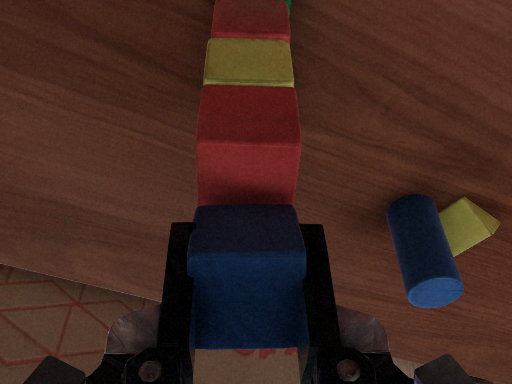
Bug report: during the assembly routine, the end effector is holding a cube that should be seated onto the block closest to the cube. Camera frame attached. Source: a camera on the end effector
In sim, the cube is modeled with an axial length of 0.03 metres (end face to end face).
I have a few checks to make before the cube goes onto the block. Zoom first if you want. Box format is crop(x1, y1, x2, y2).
crop(90, 84, 390, 384)
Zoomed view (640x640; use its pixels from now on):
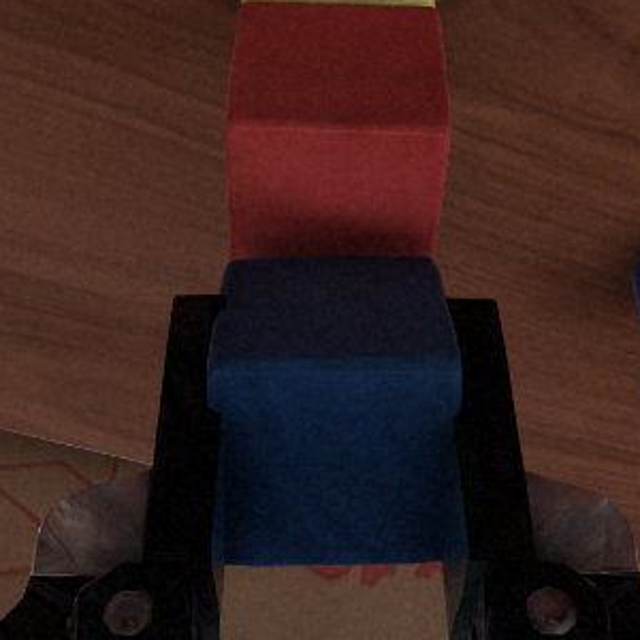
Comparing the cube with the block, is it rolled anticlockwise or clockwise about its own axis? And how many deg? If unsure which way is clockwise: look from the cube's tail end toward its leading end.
anticlockwise, 2.1 degrees
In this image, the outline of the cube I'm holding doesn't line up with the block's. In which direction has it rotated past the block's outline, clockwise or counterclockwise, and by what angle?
Counterclockwise, 2.1°.
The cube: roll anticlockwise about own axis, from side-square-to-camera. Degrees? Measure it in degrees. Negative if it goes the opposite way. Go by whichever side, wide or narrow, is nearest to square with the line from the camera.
-1.0
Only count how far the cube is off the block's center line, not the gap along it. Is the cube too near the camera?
No
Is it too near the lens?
No
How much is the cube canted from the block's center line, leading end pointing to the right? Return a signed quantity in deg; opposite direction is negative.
-1.0
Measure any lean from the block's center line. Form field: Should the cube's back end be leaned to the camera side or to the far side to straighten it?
The back end should be leaned 22.4° to the far side.
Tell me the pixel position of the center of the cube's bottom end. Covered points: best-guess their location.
[330, 345]
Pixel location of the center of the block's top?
[330, 285]
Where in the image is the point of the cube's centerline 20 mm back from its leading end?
[332, 421]
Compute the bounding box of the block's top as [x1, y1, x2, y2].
[221, 124, 453, 407]
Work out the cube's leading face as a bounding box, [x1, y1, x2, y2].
[222, 251, 437, 433]
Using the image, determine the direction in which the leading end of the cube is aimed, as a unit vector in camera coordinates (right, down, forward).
[-0.03, -0.39, 0.92]
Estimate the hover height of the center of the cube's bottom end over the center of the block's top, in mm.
7.7 mm
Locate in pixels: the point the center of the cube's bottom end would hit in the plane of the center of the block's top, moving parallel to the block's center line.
[331, 305]
